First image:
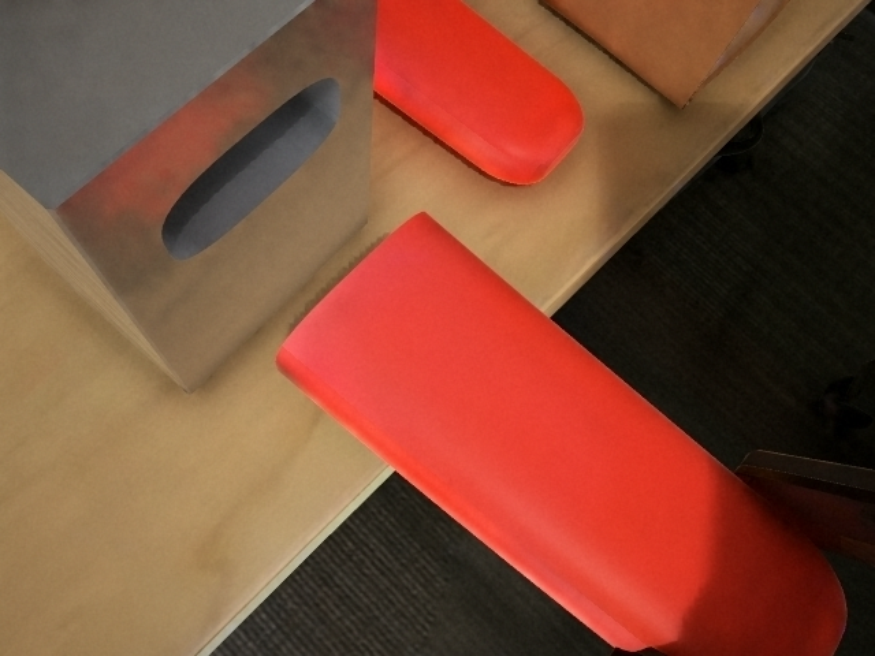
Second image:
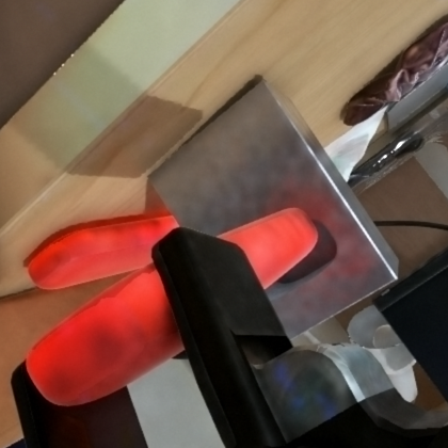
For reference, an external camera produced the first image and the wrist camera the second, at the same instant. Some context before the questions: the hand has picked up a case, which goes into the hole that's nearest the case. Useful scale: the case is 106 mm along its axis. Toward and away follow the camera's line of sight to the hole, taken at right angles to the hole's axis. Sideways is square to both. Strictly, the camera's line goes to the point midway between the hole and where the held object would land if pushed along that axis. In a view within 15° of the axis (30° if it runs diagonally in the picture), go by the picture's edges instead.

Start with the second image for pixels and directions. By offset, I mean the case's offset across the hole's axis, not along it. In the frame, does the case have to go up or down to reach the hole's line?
It has to go down in the frame.
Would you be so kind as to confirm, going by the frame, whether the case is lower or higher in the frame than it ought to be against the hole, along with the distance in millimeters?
Higher, 7.8 mm
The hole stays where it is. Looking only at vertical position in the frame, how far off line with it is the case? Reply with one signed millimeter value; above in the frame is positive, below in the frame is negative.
+7.8 mm
